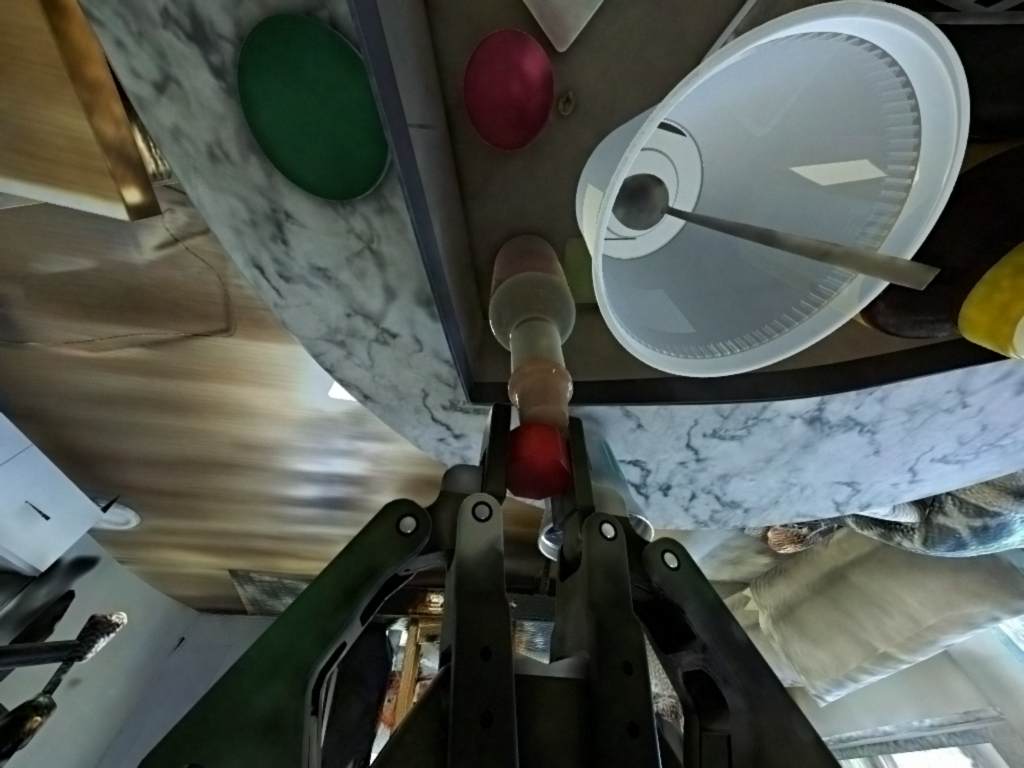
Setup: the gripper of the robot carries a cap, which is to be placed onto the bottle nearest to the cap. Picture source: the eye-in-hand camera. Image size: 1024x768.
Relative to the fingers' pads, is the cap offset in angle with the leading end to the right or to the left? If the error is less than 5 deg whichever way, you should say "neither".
neither
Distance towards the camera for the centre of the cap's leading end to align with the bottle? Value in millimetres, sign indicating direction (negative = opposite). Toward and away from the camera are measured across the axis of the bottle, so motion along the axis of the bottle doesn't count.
9.1
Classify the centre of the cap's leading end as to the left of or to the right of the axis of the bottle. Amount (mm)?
4.4 mm left
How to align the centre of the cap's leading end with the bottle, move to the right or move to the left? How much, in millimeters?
4.4 mm right
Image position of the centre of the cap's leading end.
(534, 446)
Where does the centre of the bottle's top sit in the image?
(544, 423)
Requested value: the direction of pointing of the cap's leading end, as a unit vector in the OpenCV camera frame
[0.00, -0.60, 0.80]
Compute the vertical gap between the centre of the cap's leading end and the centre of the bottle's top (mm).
2.3
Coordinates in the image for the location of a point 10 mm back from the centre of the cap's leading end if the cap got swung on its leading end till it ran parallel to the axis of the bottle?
(535, 467)
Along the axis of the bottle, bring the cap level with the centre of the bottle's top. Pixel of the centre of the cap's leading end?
(533, 441)
